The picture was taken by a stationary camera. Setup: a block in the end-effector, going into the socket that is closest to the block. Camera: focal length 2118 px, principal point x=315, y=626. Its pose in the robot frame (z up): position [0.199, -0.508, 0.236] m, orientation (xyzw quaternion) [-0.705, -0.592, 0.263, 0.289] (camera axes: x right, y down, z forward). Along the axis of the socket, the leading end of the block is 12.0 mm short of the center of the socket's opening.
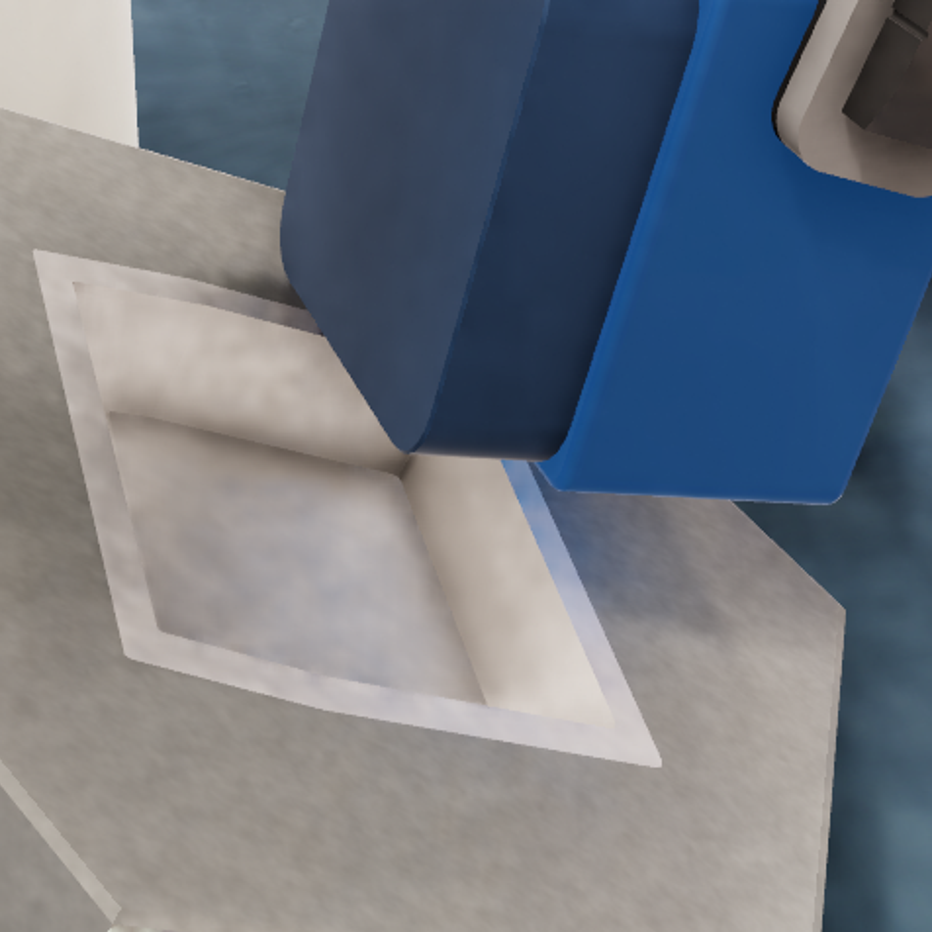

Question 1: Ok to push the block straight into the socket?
No. Tilt the block's tail end 14 degrees right and 3 degrees closer to the camera, pivoting on its leading end. Shift the block 13.9 mm left and 31.1 mm closer to the camera. Then guide it straight in.
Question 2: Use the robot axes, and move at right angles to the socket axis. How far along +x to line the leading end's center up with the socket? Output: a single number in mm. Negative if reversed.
20.1
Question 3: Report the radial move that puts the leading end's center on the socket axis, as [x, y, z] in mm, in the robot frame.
[20.1, -24.4, 12.8]
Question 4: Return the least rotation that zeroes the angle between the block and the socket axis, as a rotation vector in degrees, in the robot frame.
[-11, 8, -4]
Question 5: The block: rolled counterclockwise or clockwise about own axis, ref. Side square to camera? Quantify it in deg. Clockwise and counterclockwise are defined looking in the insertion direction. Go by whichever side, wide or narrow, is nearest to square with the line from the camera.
29 degrees counterclockwise
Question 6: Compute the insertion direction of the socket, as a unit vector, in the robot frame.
[0.00, -0.46, -0.89]
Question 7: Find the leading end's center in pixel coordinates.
x=535, y=375
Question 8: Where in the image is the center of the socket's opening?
x=333, y=490
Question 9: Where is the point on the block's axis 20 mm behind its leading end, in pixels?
x=579, y=232
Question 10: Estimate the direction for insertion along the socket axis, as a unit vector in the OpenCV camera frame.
[-0.43, 0.70, 0.57]
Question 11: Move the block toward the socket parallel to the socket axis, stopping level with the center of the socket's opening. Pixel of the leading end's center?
x=491, y=444
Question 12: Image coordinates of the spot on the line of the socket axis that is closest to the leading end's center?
x=378, y=415
